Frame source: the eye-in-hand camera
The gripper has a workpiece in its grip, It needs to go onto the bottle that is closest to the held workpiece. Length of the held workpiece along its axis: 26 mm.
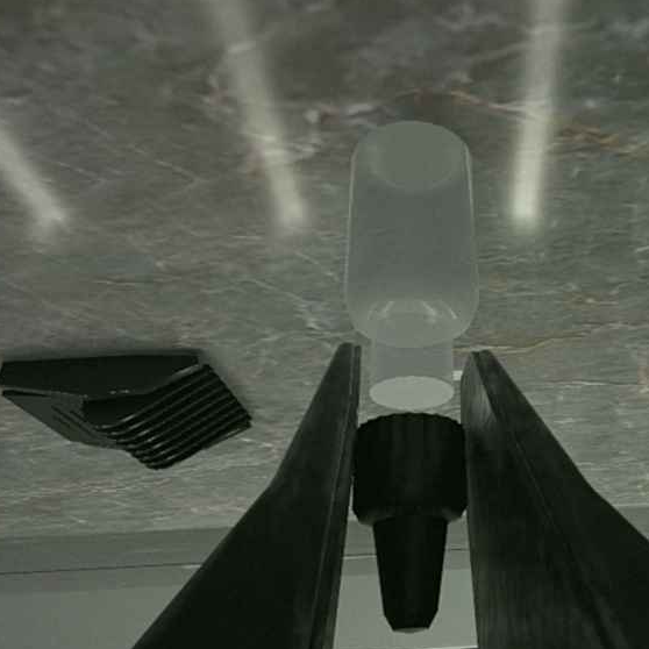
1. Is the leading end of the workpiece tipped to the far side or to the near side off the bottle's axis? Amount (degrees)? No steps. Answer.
1.3° to the near side

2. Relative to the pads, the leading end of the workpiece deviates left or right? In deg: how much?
0.9° left

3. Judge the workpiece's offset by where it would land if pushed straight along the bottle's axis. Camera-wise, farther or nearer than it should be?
Farther

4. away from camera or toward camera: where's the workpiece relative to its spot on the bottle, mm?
away from camera, 3.2 mm
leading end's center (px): [410, 431]
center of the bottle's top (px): [411, 393]
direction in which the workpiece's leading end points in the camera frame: [-0.07, -0.87, 0.49]
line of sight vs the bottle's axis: 66.6°
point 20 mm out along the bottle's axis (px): [411, 541]
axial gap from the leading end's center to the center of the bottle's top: 4.3 mm
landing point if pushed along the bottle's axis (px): [410, 402]
